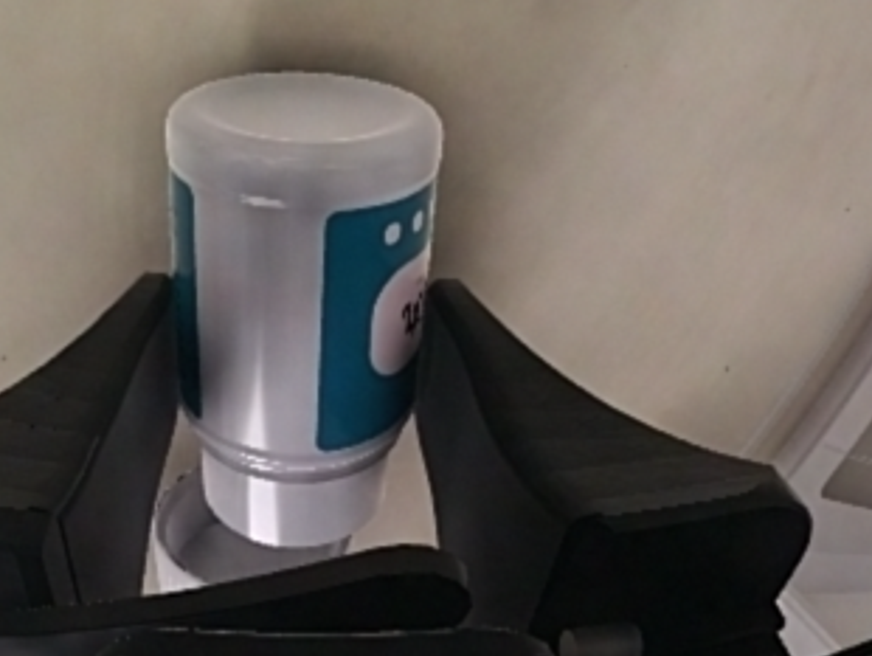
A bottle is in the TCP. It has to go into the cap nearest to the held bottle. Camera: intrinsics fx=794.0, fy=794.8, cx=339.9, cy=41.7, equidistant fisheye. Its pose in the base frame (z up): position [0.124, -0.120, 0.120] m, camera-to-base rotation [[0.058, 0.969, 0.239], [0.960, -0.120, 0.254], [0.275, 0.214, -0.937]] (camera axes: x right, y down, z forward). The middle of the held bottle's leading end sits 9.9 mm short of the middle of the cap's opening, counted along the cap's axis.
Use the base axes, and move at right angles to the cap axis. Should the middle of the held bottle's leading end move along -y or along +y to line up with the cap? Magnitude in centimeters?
0.7 cm -y
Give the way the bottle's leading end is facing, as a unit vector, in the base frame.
[0.99, -0.10, 0.00]
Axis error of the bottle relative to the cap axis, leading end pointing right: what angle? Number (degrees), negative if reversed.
1
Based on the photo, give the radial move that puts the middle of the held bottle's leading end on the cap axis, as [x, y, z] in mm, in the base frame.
[-0.8, -6.9, -1.5]
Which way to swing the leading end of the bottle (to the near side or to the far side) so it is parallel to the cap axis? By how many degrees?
0°
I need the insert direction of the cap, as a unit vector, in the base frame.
[0.99, -0.11, 0.00]
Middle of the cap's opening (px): (253, 519)
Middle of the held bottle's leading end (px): (294, 482)
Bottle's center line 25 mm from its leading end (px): (297, 369)
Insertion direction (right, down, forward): [-0.05, 0.98, 0.21]
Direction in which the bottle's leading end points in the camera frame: [-0.04, 0.98, 0.21]
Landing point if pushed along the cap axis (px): (293, 520)
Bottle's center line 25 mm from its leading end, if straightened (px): (298, 368)
